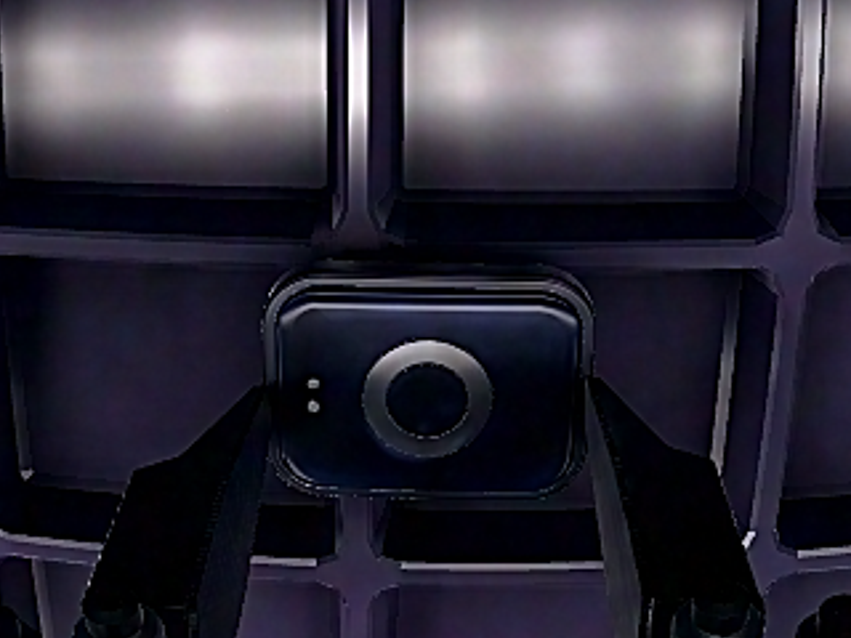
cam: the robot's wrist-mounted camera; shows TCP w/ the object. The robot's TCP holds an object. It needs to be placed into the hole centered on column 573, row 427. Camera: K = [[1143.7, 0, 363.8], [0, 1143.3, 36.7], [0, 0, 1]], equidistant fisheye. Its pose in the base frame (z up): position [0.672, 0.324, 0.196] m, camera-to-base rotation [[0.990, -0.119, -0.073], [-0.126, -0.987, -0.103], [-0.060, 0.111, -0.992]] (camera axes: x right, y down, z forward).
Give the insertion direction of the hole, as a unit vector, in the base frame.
[0.00, 0.00, -1.00]

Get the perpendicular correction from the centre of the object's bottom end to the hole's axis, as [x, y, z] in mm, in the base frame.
[22.9, -14.2, 0.0]

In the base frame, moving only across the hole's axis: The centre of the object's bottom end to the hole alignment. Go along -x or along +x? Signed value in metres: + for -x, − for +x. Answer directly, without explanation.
-0.0229

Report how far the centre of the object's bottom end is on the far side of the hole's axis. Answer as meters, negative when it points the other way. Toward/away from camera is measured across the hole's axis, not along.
-0.0148

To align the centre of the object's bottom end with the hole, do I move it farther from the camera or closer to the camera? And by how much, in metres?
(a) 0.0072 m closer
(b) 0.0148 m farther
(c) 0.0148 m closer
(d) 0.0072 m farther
b
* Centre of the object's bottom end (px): (428, 373)
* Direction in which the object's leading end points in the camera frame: [0.07, -0.11, 0.99]
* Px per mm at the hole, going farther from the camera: 5.2
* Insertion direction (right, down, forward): [0.06, -0.11, 0.99]
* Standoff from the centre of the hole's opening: 0.0029 m
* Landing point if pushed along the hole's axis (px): (428, 366)
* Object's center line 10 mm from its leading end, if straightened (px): (427, 398)
